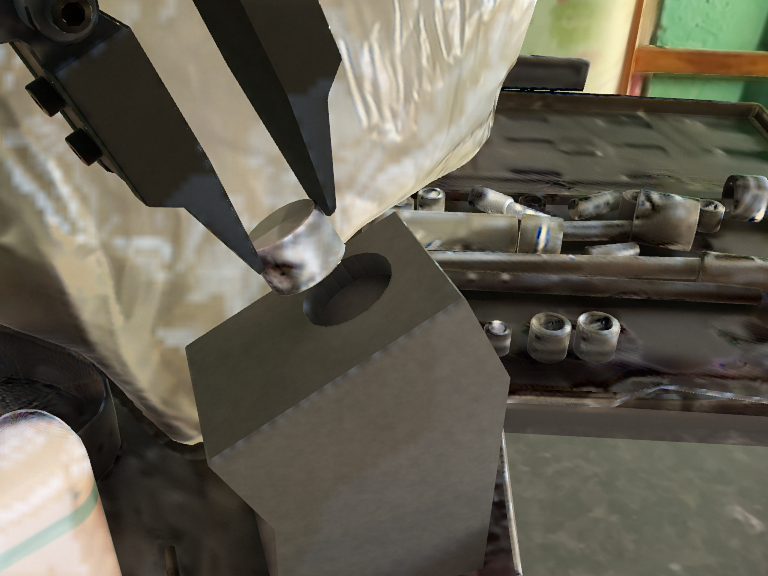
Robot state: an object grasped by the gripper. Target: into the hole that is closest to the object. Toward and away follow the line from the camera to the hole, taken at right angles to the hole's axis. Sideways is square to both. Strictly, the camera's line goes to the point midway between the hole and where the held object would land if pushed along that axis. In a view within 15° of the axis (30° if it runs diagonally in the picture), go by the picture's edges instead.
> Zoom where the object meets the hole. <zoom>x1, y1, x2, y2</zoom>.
<zoom>210, 220, 430, 440</zoom>
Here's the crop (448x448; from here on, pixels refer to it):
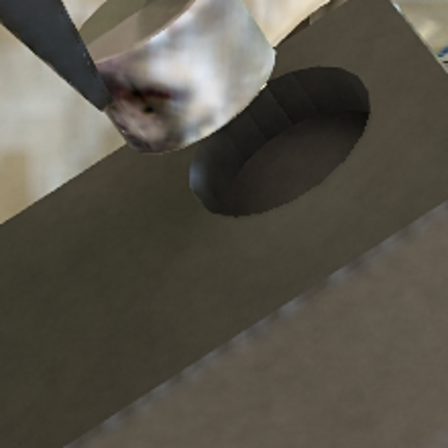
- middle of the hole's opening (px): (278, 138)
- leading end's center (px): (203, 98)
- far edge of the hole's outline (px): (245, 94)
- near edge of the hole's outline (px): (314, 188)
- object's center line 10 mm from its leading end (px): (151, 25)
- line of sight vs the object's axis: 66 deg
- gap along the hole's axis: 12.6 mm
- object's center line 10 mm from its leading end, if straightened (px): (154, 30)
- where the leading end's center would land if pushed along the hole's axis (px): (260, 179)
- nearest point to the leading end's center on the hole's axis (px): (222, 58)

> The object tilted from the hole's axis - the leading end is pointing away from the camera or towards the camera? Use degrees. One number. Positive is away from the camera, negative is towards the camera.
-8

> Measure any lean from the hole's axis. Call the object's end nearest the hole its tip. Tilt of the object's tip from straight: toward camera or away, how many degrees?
Toward, 8°

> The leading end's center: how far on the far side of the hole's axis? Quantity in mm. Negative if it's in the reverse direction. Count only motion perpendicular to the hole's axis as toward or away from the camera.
-4.5

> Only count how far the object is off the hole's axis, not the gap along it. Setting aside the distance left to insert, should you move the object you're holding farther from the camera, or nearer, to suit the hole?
Farther

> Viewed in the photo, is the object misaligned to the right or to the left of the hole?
Left
